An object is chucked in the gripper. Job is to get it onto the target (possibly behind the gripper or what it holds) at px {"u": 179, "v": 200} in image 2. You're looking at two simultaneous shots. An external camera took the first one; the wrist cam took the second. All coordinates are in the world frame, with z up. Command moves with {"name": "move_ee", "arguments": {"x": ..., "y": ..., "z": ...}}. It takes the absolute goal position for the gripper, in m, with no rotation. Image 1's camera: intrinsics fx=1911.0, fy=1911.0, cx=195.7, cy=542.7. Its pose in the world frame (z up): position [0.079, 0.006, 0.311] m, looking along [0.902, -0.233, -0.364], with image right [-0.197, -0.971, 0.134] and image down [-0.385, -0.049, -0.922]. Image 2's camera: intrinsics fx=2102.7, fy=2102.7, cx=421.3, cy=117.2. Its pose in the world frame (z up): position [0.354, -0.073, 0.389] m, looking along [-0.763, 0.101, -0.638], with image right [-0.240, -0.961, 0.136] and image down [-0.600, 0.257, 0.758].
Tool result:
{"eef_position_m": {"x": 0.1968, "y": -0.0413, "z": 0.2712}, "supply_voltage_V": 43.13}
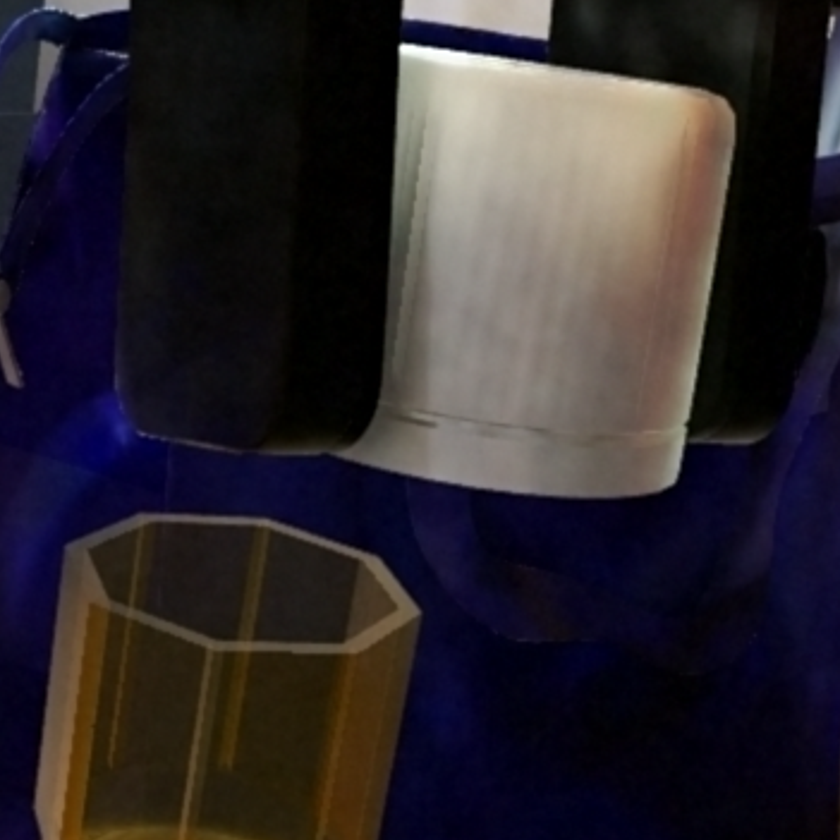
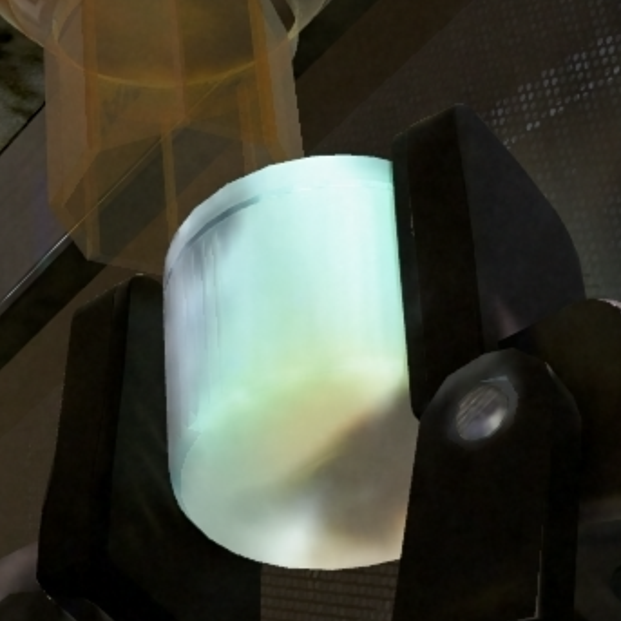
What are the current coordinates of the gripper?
{"x": 0.1968, "y": -0.0413, "z": 0.2712}
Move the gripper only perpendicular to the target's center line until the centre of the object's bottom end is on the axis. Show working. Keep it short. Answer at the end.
Now at {"x": 0.1968, "y": -0.0413, "z": 0.2712}
Move by {"x": 0.0007, "y": 0.0134, "z": 0.0000}
x: 0.1968 + 0.0007 = 0.1975
y: -0.0413 + 0.0134 = -0.0279
z: 0.2712 + 0.0000 = 0.2712
Answer: {"name": "move_ee", "arguments": {"x": 0.1975, "y": -0.0279, "z": 0.2712}}
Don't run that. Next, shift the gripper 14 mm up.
{"name": "move_ee", "arguments": {"x": 0.1968, "y": -0.0413, "z": 0.2852}}
